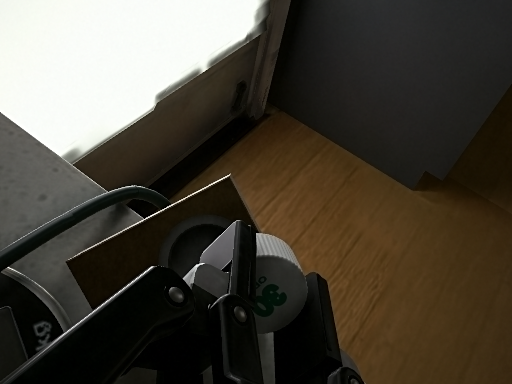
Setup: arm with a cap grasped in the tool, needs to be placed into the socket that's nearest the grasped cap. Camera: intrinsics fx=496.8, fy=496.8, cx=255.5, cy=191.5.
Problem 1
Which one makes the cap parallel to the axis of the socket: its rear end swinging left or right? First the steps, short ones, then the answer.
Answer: Leading end at [255, 272]
10 mm back along its center line: [260, 287]
If it were straight, that would be at [255, 279]
The difference has a component of 4.5 px right
At about 3.03 px/mm, that's 4.5 / 3.03 = 1.5 mm
Its rear end leans asin(1.5 / 10) = 9° that way, so its leading end points left
Answer: left
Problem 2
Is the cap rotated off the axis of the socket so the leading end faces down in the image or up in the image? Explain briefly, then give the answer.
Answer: Leading end at [255, 272]
10 mm back along its center line: [260, 287]
If it were straight, that would be at [255, 279]
The difference has a component of 8.4 px down in the image
At about 2.98 px/mm, that's 8.4 / 2.98 = 2.8 mm
Its rear end leans asin(2.8 / 10) = 16° that way, so its leading end points up in the image
Answer: up
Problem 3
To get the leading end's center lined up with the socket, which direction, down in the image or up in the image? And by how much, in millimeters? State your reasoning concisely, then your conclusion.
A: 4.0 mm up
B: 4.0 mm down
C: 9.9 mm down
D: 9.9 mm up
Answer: Leading end at [255, 272], socket at [207, 262]
Gap along the axis ≈ 32.9 mm
Pushed straight in, it lands at [253, 253]
Its miss has a component of 9.5 px up in the image
Scale that way ≈ 2.38 px/mm
Offset = 9.5 / 2.38 = 4.0 mm
Answer: B
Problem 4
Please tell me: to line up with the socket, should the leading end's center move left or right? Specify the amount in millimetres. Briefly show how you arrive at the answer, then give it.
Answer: Leading end at [255, 272], socket at [207, 262]
Gap along the axis ≈ 32.9 mm
Pushed straight in, it lands at [253, 253]
Its miss has a component of 46.3 px right
Scale that way ≈ 2.41 px/mm
Offset = 46.3 / 2.41 = 19.2 mm
Answer: 19.2 mm left
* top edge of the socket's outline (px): [206, 223]
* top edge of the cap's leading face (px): [257, 233]
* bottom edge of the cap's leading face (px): [253, 308]
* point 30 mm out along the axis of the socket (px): [200, 281]
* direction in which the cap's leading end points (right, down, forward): [-0.17, -0.36, 0.92]
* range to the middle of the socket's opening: 20.9 cm
